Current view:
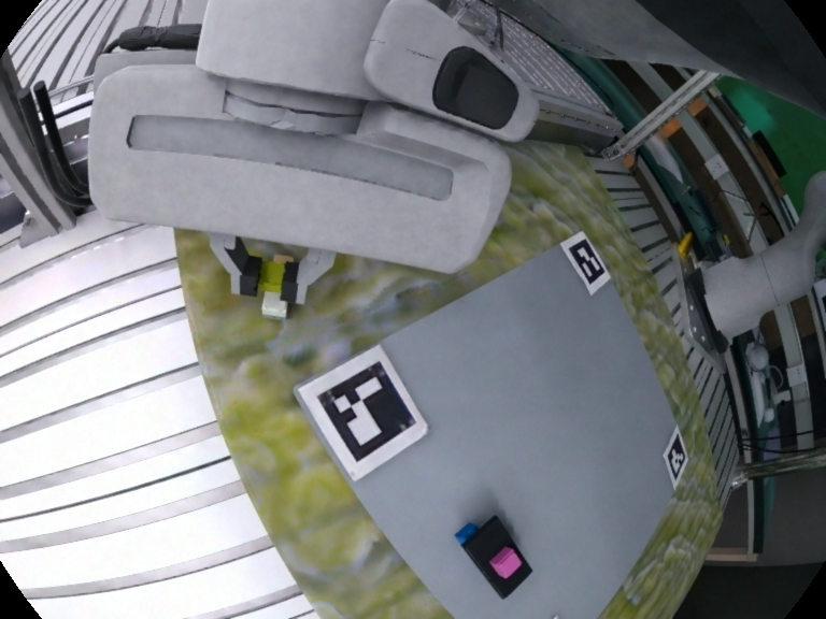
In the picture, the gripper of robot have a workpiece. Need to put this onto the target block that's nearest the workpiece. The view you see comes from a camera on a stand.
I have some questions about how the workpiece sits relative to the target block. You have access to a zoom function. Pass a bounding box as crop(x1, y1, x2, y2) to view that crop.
crop(220, 220, 330, 330)
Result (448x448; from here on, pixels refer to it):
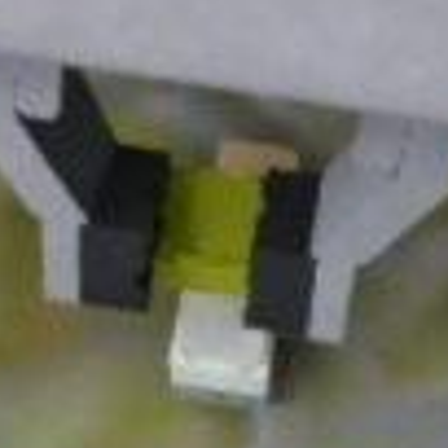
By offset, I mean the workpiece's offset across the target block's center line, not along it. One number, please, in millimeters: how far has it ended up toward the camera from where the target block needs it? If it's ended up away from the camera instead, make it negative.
-3 mm
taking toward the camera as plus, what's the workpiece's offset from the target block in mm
-3 mm
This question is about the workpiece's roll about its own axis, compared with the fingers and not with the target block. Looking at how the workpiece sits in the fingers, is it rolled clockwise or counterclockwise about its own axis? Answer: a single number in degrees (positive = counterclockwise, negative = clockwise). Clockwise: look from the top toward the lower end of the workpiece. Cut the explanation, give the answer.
2
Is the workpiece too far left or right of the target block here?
left
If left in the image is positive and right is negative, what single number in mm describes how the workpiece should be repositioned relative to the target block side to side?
-3 mm
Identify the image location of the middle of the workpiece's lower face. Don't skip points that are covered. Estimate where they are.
[213, 246]
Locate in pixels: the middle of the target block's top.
[230, 295]
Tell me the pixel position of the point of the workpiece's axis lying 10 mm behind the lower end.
[212, 216]
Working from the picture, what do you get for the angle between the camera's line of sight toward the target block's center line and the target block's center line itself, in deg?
22
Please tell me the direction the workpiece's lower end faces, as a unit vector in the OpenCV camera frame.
[-0.37, 0.35, 0.86]
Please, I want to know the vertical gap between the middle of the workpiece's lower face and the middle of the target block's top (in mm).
11
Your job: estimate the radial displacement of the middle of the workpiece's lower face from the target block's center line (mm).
4
